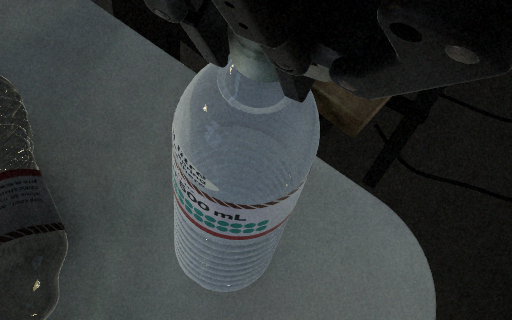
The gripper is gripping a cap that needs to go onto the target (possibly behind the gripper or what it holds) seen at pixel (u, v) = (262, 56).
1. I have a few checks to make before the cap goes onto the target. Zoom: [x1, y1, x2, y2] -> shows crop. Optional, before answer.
[210, 0, 360, 150]
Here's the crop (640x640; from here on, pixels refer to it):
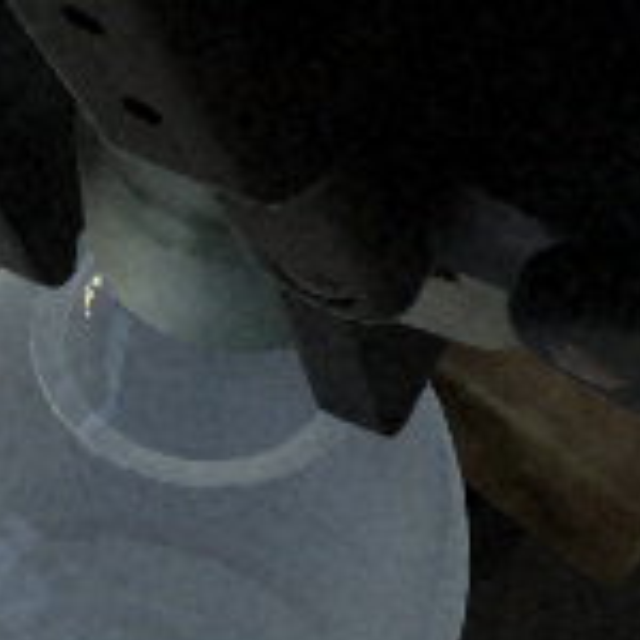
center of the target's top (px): (222, 241)
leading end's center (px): (250, 211)
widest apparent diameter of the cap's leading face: 331 px
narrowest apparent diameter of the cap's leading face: 274 px
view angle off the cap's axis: 36°
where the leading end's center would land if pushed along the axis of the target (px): (245, 235)
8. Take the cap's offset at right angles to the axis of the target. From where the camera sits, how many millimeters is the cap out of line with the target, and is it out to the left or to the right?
1.7 mm, to the right
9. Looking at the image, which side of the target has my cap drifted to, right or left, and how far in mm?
Right, 1.7 mm
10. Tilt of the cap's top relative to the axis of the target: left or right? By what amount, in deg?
left, 7°
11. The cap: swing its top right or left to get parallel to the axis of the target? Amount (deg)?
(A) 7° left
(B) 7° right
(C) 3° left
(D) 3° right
B
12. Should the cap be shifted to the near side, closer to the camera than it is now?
Yes
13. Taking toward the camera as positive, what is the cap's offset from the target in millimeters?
-1.1 mm
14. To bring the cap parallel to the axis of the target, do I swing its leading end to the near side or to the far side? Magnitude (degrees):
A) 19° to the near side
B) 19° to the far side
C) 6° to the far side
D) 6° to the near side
D
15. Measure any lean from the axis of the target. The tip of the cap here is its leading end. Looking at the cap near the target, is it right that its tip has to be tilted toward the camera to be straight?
Yes
